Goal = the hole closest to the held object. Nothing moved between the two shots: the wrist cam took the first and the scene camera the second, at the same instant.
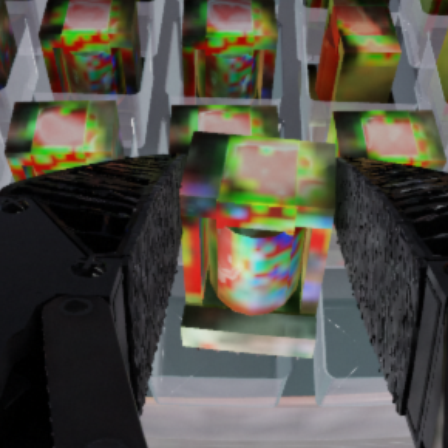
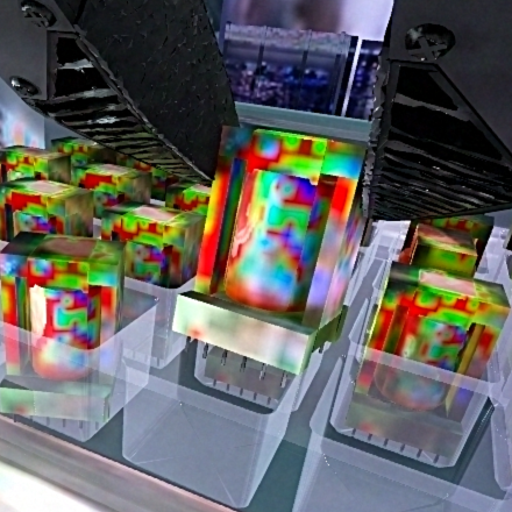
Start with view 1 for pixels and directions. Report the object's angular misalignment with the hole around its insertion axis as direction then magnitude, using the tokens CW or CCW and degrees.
CW 6
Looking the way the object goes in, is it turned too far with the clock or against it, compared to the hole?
With it
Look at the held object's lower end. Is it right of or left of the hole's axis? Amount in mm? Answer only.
right, 9.5 mm
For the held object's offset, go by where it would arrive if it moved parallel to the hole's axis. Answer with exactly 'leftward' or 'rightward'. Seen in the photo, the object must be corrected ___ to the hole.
leftward
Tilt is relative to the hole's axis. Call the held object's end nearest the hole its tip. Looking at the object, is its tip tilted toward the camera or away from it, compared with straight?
toward
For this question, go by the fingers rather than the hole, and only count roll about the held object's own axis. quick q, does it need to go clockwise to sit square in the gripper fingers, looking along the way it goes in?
no
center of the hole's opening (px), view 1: [217, 308]
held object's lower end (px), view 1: [252, 306]
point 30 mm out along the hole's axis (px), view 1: [216, 255]
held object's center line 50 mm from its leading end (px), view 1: [260, 175]
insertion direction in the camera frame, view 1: [-0.08, 0.65, 0.75]
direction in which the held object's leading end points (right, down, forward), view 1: [-0.06, 0.76, 0.64]
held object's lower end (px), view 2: [256, 352]
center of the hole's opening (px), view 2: [221, 352]
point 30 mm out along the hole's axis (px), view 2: [238, 245]
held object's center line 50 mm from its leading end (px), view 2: [302, 148]
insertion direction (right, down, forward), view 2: [-0.10, 0.87, 0.47]
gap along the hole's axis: 3.8 mm
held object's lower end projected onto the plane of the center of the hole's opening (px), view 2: [254, 364]
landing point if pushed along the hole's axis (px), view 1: [252, 311]
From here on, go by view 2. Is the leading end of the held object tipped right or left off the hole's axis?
left
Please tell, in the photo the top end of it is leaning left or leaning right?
right
